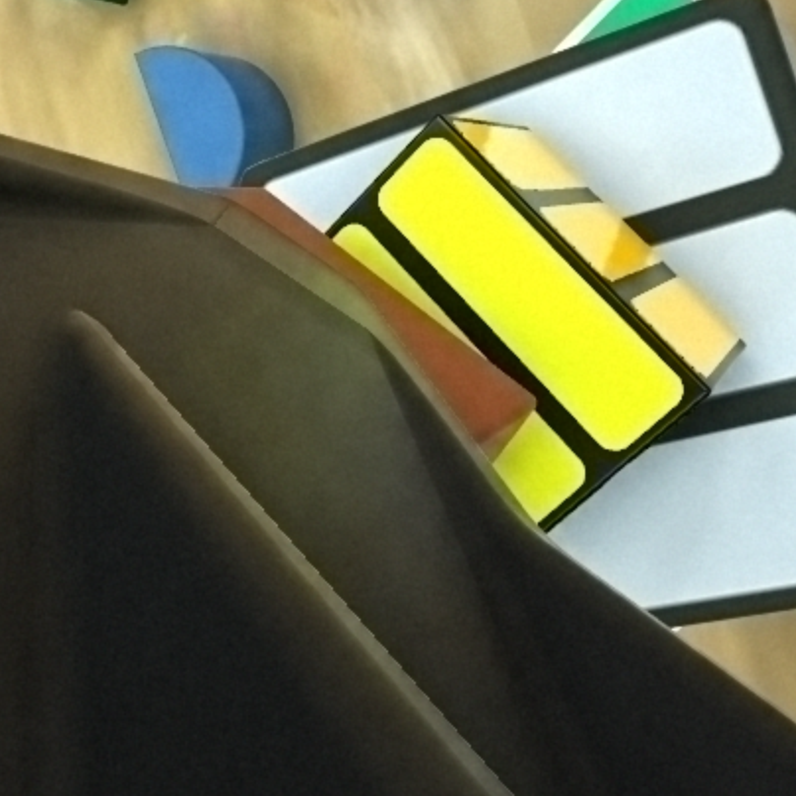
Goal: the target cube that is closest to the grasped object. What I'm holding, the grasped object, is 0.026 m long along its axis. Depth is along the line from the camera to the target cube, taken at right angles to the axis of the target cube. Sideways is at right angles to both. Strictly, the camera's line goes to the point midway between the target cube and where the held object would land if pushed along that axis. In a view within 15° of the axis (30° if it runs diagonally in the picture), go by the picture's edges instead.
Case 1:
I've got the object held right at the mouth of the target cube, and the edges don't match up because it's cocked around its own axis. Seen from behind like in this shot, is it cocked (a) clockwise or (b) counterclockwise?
b
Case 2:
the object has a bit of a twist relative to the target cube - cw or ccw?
ccw
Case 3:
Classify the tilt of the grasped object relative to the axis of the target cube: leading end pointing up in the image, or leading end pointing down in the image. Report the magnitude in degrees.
0°
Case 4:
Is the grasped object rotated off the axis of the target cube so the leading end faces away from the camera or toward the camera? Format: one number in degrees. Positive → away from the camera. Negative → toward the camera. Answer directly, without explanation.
+1
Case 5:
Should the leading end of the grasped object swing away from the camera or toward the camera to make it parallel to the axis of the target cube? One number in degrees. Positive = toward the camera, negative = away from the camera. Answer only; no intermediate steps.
+1
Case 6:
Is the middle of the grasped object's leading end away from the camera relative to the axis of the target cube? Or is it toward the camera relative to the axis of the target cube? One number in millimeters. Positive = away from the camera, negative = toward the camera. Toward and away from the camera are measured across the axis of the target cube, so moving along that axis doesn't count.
+8
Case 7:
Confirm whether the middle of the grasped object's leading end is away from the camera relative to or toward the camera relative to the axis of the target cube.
Away
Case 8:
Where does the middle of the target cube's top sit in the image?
[435, 372]
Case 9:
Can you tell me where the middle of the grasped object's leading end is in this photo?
[300, 424]
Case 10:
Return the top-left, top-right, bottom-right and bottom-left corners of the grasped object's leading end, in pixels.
[263, 184], [542, 399], [338, 667], [96, 444]
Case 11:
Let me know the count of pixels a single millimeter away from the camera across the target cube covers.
12.2
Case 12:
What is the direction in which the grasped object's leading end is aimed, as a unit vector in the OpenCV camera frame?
[0.45, -0.03, 0.89]
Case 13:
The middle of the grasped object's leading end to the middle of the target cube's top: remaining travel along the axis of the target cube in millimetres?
9 mm
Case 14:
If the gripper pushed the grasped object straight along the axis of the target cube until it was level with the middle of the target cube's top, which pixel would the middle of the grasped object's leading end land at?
[343, 405]
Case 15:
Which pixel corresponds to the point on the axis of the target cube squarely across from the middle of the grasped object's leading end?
[397, 389]
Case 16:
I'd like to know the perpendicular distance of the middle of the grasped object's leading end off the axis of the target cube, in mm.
8 mm
